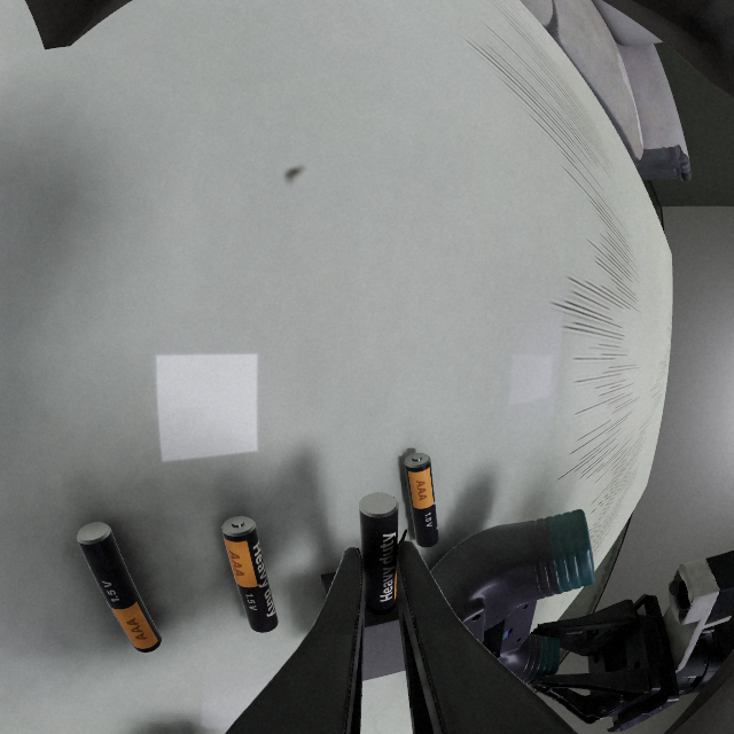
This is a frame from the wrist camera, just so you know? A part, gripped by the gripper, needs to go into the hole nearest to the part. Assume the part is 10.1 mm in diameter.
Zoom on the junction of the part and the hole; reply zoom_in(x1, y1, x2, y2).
zoom_in(310, 500, 460, 650)
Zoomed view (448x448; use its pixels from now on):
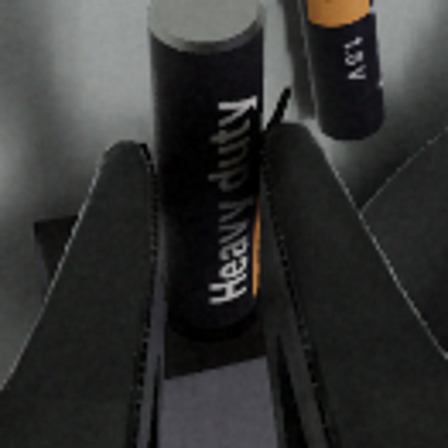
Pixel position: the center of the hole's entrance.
x=210, y=308
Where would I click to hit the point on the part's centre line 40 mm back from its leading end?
x=206, y=45
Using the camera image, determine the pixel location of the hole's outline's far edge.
x=210, y=276
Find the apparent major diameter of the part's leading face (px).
89 px
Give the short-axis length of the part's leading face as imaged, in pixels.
68 px
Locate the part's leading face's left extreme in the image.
x=165, y=299
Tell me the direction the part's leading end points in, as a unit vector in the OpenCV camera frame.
[0.03, 0.95, 0.32]
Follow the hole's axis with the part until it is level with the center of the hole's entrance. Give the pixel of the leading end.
x=210, y=307
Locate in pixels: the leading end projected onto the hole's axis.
x=210, y=301
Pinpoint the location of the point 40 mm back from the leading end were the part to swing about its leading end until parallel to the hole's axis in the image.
x=210, y=2
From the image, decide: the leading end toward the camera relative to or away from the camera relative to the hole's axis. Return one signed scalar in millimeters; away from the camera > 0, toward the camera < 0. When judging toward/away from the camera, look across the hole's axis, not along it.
0.3
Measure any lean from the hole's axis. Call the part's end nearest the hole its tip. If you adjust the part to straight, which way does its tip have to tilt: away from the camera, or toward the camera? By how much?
Toward the camera, 9 degrees
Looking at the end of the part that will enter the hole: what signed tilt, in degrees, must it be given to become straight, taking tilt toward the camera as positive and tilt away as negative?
9°
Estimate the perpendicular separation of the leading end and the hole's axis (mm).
0.3 mm
